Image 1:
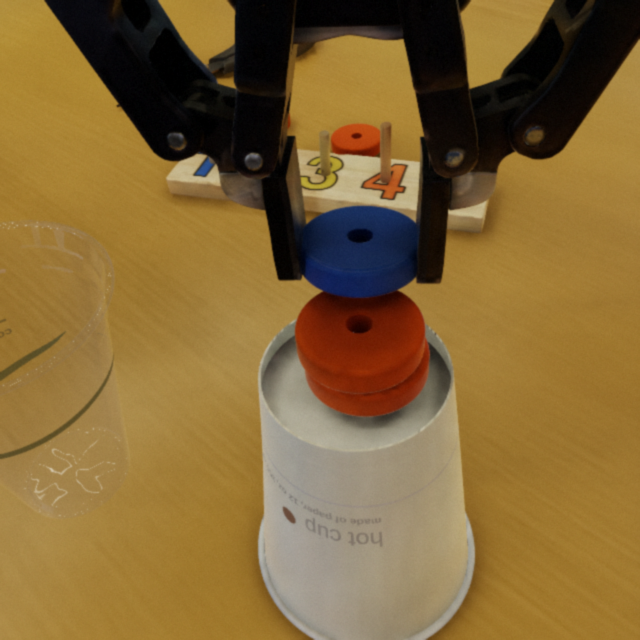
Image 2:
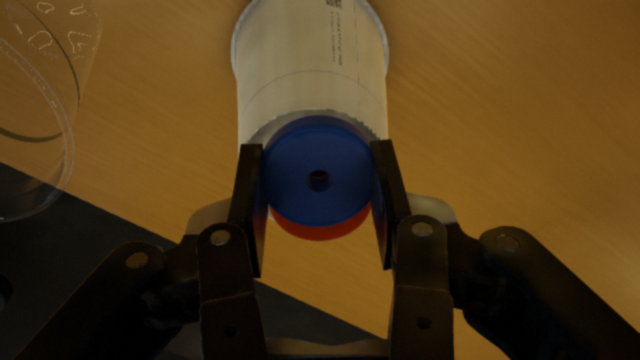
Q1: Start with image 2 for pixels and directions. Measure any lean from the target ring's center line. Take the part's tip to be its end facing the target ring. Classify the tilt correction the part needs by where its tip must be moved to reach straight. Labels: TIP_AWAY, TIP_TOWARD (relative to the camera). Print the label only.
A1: TIP_TOWARD

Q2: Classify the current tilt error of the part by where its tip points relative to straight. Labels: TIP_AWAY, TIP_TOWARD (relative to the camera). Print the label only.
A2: TIP_AWAY

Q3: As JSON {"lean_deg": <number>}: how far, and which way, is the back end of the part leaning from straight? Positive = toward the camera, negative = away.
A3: {"lean_deg": 5.9}

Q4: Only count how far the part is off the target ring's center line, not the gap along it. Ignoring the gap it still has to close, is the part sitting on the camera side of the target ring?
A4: Yes

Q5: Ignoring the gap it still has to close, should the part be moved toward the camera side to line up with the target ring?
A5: No
